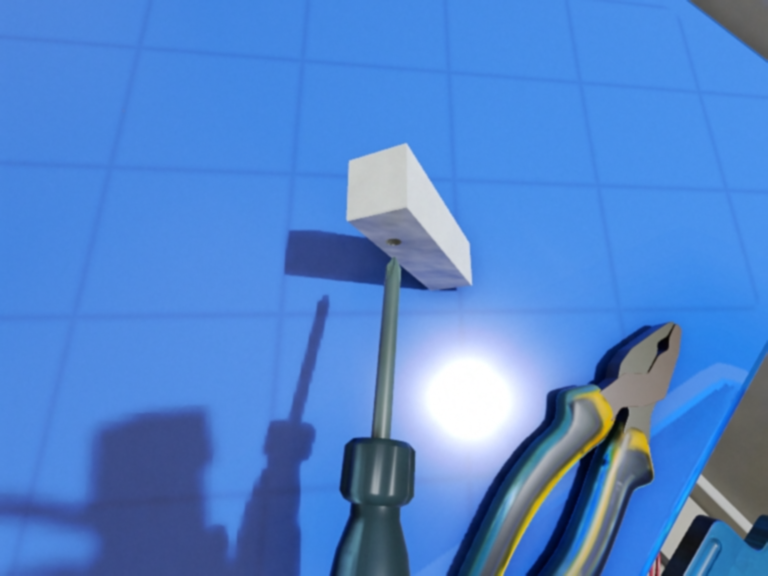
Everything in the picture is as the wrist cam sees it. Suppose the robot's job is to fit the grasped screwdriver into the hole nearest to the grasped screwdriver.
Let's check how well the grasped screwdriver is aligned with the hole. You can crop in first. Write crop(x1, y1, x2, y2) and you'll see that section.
crop(340, 190, 460, 310)
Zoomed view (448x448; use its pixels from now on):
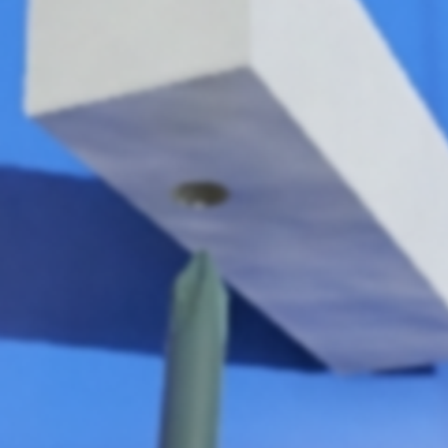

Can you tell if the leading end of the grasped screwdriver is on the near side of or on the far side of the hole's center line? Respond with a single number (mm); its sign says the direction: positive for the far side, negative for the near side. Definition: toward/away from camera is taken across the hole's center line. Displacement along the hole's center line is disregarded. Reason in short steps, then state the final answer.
Leading end at (202, 253), hole at (199, 194)
Gap along the axis ≈ 9.8 mm
Pushed straight in, it lands at (202, 170)
Its miss has a component of 24.1 px to the near side
Scale that way ≈ 3.85 px/mm
Offset = 24.1 / 3.85 = 6.3 mm
So: -6.3

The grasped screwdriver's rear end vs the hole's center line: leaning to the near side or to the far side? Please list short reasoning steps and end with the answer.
If it were straight, the grasped screwdriver would be seen about 68° from end-on
It's seen about 56° from end-on
Its rear end leans 68 - 56 = 12° to the near side, so its leading end points to the far side
So: near side

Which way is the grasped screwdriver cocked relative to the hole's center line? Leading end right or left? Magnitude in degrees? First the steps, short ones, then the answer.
Leading end at (202, 253)
10 mm back along its center line: (196, 333)
If it were straight, that would be at (202, 341)
The difference has a component of 6.0 px left
At about 9.57 px/mm, that's 6.0 / 9.57 = 0.6 mm
Its rear end leans asin(0.6 / 10) = 3° that way, so its leading end points right
So: right, 3°
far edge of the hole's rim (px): (199, 207)
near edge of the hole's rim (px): (199, 181)
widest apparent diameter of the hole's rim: 61 px
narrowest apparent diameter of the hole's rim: 26 px
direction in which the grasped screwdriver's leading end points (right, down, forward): [0.07, -0.87, 0.48]
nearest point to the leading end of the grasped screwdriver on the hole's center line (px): (199, 274)
